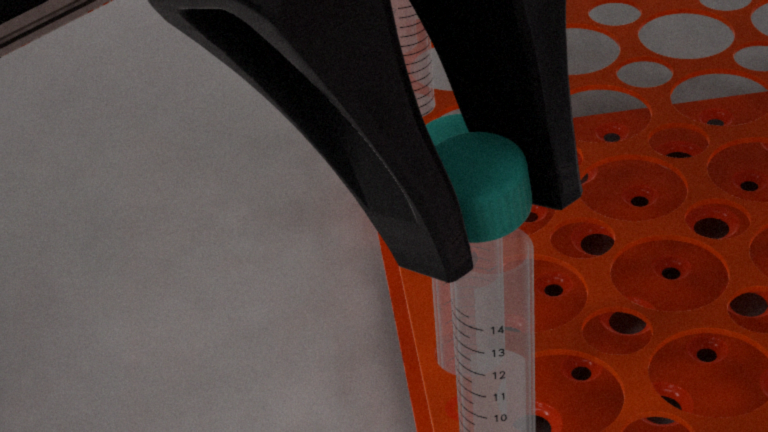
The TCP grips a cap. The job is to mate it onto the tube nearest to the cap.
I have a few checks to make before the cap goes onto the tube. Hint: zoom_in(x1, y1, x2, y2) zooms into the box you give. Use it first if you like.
zoom_in(360, 110, 580, 330)
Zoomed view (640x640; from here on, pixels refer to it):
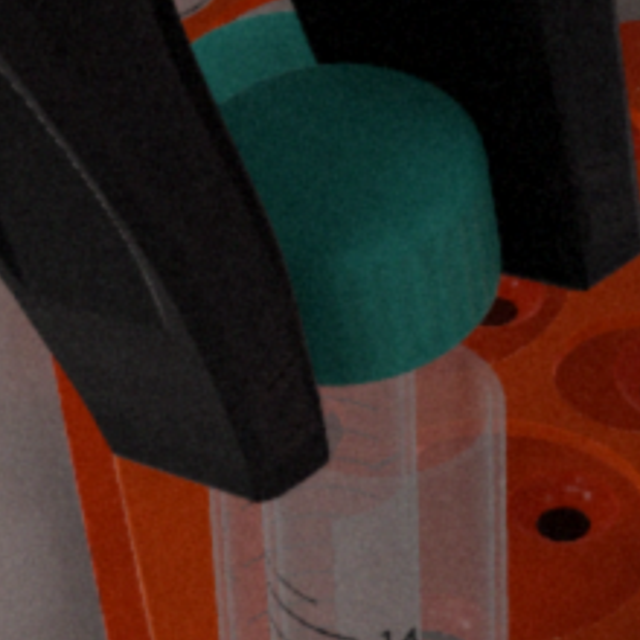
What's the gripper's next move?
Swing the cap's rear end 2 deg right and 5 deg farther from the camera, pivoting on its lower end. Shift the cap 2.2 mm right and 1.4 mm closer to the camera. Then guide it straight on.
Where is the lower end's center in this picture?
(341, 276)
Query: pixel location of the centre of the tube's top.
(379, 403)
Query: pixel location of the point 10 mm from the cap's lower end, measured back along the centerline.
(329, 164)
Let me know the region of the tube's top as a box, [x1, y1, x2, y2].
[256, 325, 502, 485]
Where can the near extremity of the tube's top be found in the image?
(383, 485)
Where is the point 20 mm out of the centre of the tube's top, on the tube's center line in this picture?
(369, 166)
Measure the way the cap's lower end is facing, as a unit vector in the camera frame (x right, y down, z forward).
[0.12, 0.72, 0.68]
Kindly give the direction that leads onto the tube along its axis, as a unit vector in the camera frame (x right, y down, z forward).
[0.08, 0.78, 0.62]
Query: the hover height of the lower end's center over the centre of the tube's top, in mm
10.0 mm
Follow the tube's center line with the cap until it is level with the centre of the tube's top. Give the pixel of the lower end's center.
(347, 392)
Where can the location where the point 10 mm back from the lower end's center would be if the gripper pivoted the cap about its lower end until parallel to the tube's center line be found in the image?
(335, 155)
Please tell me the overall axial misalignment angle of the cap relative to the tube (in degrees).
6 deg
